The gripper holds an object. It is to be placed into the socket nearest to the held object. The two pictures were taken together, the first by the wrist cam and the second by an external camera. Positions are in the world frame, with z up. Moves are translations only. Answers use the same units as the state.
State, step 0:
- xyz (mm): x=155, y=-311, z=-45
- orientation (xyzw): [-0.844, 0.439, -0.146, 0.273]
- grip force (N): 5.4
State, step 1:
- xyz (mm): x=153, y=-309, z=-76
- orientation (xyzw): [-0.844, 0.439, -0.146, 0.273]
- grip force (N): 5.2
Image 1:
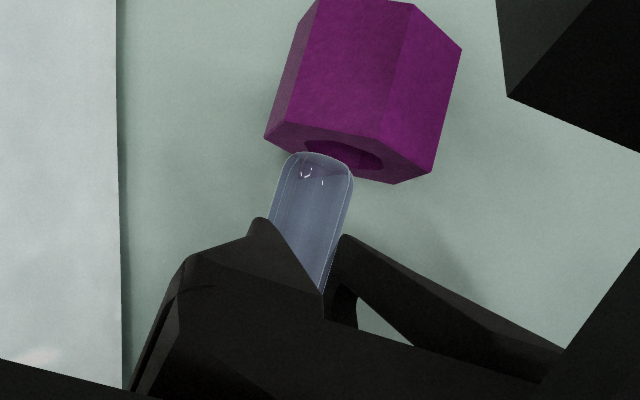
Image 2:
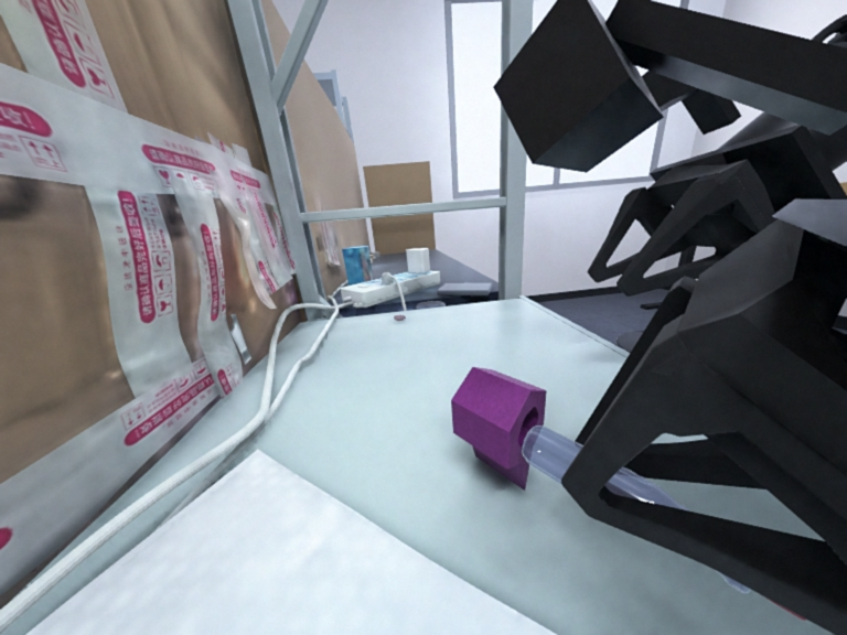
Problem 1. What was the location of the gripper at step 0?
x=155, y=-311, z=-45
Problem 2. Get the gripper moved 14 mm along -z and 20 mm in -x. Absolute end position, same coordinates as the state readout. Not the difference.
x=133, y=-309, z=-90
